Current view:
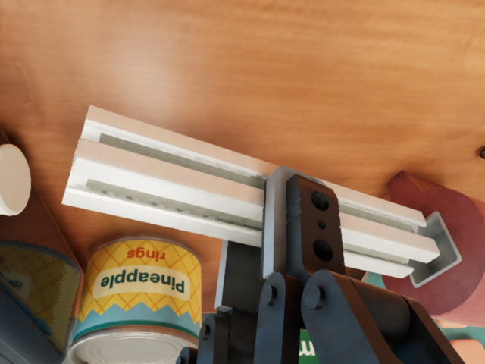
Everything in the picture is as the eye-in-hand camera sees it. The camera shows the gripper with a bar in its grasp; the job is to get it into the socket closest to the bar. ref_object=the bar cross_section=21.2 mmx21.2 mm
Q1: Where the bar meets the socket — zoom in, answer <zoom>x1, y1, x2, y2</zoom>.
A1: <zoom>310, 170, 480, 340</zoom>
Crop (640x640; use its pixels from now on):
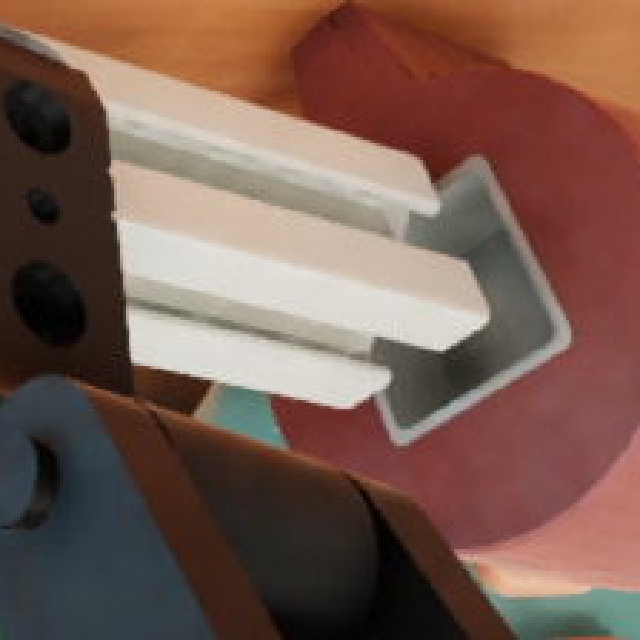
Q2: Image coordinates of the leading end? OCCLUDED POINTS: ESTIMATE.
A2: [379, 282]
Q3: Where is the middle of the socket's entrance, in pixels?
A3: [438, 299]
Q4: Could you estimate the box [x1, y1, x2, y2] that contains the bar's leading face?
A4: [282, 151, 494, 413]
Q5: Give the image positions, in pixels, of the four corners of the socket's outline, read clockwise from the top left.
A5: [334, 268], [475, 166], [560, 336], [400, 434]
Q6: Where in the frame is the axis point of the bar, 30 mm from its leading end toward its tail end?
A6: [171, 226]
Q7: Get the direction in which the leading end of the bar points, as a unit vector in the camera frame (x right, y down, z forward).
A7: [0.88, 0.25, 0.41]
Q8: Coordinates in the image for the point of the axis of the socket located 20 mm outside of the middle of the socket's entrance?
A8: [311, 262]
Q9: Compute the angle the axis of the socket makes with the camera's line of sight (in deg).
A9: 41 degrees
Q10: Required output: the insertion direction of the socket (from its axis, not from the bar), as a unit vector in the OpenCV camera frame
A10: [0.88, 0.27, 0.40]
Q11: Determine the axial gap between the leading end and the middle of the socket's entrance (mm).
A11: 12 mm
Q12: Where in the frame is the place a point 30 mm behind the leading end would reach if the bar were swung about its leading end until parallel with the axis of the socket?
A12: [171, 221]
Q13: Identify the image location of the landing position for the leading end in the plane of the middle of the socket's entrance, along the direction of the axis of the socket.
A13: [453, 304]
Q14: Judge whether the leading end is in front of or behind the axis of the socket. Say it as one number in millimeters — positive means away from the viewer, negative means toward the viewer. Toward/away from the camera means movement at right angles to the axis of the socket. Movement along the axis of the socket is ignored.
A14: -2
